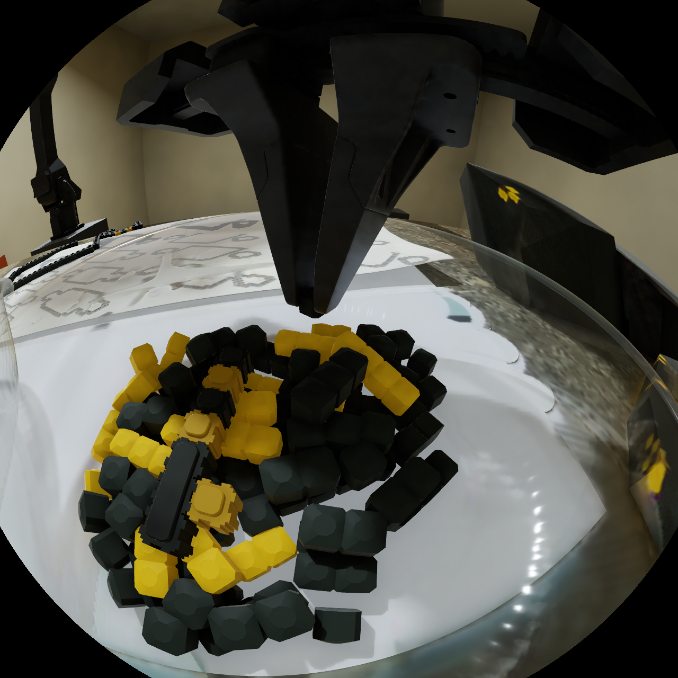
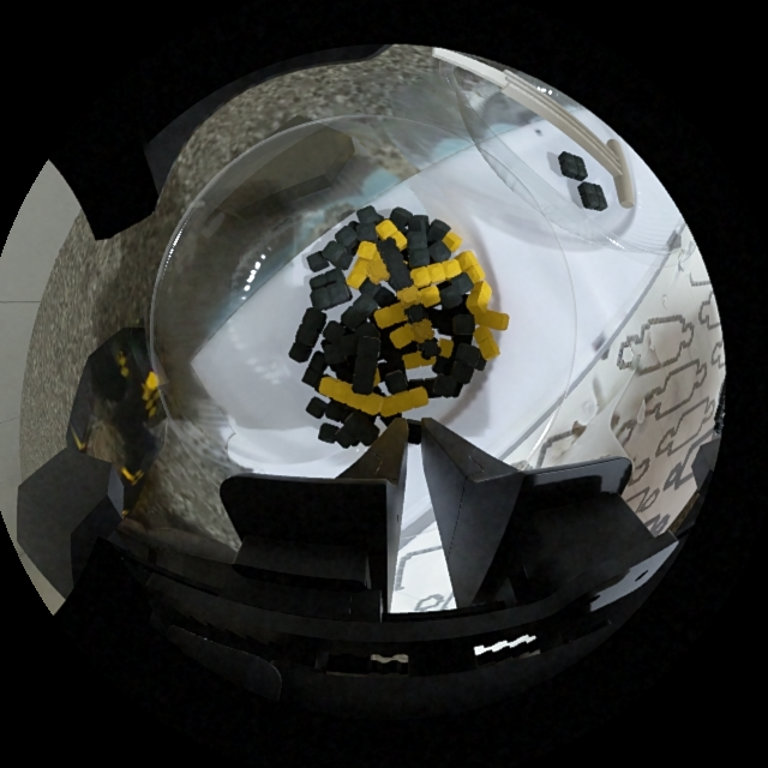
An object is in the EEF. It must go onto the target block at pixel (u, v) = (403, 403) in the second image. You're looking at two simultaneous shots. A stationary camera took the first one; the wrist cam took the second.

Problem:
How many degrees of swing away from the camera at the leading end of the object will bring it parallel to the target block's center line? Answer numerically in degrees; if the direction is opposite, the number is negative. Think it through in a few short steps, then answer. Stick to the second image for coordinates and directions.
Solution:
If it were straight, the object would be seen about 18° from end-on
It's seen about 18° from end-on
Its tail end leans 18 - 18 = 0°
Answer: 0

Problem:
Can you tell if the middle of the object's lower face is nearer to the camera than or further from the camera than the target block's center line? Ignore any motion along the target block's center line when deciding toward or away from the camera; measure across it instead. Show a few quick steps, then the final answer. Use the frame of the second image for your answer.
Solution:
The second image: leading end at (412, 429), target block at (403, 403)
The first image: leading end at (314, 310), target block at (308, 337)
Let g be the gap along the axis, d the offset away from the second image's camera, and s the offset to the right in the second image
s ≈ 2.4 mm
In the second image it looks 10.9 mm out along the axis: 0.22 g + 0.97 d - 0.04 s = 10.9
In the first image it looks 9.3 mm out along the axis: 0.79 g + 0.57 d + 0.23 s = 9.3
Solving: g = 3.5 mm, d = 10.6 mm
Answer: further

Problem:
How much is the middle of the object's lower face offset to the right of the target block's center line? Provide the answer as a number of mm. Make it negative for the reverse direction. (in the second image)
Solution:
2.4
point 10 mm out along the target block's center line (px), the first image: (309, 310)
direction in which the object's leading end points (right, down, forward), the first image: [-0.04, 0.79, 0.61]
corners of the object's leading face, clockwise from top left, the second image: (404, 417), (424, 421), (419, 440), (400, 436)
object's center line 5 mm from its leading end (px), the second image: (413, 432)
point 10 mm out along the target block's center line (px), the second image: (404, 409)
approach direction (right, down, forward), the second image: [0.06, -0.16, 0.99]
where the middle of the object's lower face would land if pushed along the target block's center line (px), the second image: (411, 426)
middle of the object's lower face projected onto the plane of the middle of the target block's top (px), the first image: (314, 318)

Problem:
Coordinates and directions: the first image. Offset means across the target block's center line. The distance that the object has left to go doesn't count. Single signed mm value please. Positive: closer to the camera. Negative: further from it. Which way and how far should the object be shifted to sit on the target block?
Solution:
10.7

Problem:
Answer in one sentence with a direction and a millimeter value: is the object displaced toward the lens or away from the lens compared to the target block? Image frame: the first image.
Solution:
It is displaced 10.7 mm away from the lens.
